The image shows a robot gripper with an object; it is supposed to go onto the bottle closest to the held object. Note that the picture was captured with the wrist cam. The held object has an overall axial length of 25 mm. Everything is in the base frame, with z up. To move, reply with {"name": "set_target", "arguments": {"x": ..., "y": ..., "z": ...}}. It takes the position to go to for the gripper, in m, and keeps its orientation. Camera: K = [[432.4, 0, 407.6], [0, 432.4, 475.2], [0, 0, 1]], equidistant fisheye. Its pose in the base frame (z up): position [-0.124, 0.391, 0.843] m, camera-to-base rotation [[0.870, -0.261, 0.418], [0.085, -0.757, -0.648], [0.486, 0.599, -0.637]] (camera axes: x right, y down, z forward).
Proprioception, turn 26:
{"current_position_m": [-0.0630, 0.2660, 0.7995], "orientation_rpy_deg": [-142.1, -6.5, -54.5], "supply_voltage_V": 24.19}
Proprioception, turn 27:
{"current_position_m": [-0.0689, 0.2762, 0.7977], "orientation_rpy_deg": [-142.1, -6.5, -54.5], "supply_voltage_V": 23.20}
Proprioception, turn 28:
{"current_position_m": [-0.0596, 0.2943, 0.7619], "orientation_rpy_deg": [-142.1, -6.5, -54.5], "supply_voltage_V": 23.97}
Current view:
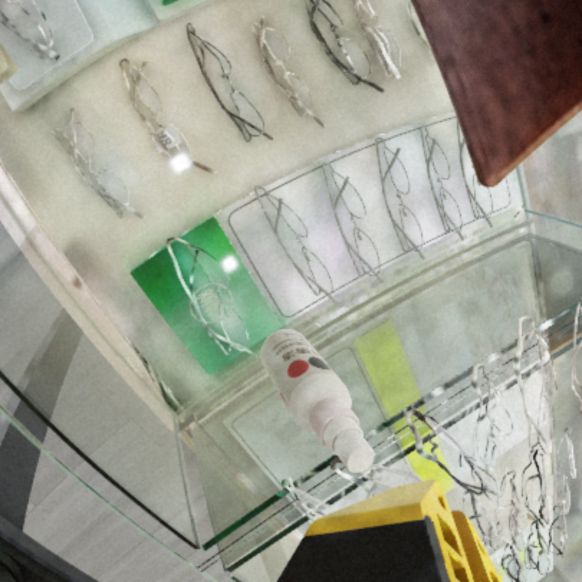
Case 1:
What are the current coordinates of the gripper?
[-0.0596, 0.2943, 0.7619]
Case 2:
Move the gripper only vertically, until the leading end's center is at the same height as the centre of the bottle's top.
{"name": "set_target", "arguments": {"x": -0.0596, "y": 0.2943, "z": 0.7438}}
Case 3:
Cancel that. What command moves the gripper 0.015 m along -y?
{"name": "set_target", "arguments": {"x": -0.0596, "y": 0.2793, "z": 0.7619}}
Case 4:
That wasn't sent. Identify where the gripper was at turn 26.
[-0.0630, 0.2660, 0.7995]
